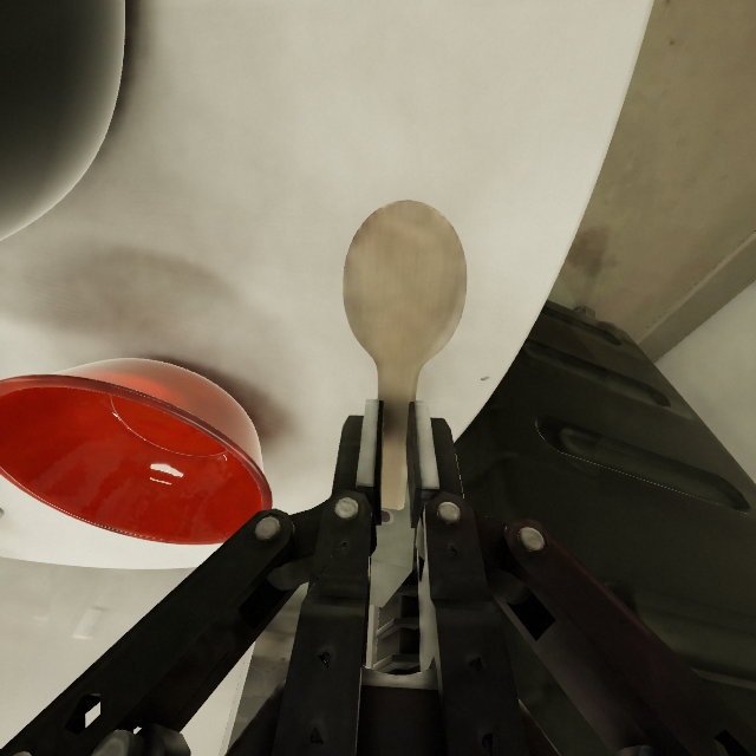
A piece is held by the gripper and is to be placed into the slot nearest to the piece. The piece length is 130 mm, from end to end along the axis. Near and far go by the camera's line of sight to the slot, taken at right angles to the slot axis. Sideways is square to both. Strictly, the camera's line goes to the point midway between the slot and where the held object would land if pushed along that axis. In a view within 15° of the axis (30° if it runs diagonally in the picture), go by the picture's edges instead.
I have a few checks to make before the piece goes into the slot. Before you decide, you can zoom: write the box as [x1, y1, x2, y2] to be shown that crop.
[300, 430, 450, 580]
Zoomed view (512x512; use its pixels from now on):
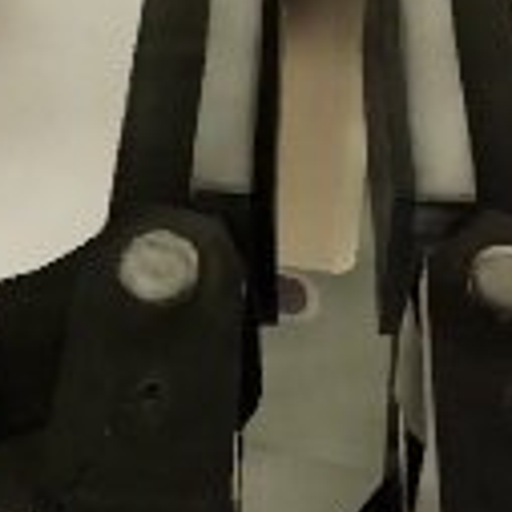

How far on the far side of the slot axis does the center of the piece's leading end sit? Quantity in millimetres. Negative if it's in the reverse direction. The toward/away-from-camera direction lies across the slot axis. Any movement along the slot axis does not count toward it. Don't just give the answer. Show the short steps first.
Leading end at (304, 257), slot at (261, 288)
Gap along the axis ≈ 18.5 mm
Pushed straight in, it lands at (270, 320)
Its miss has a component of 22.3 px closer to the camera
Scale that way ≈ 6.18 px/mm
Offset = 22.3 / 6.18 = 3.6 mm
Answer: -3.6

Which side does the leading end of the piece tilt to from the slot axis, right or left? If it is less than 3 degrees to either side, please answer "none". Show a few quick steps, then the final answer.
Leading end at (304, 257)
30 mm back along its center line: (312, 123)
If it were straight, that would be at (369, 133)
The difference has a component of 55.2 px left
At about 8.39 px/mm, that's 55.2 / 8.39 = 6.6 mm
Its tail end leans asin(6.6 / 30) = 13° that way, so its leading end points right
Answer: right
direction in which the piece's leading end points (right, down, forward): [-0.01, 0.77, 0.63]
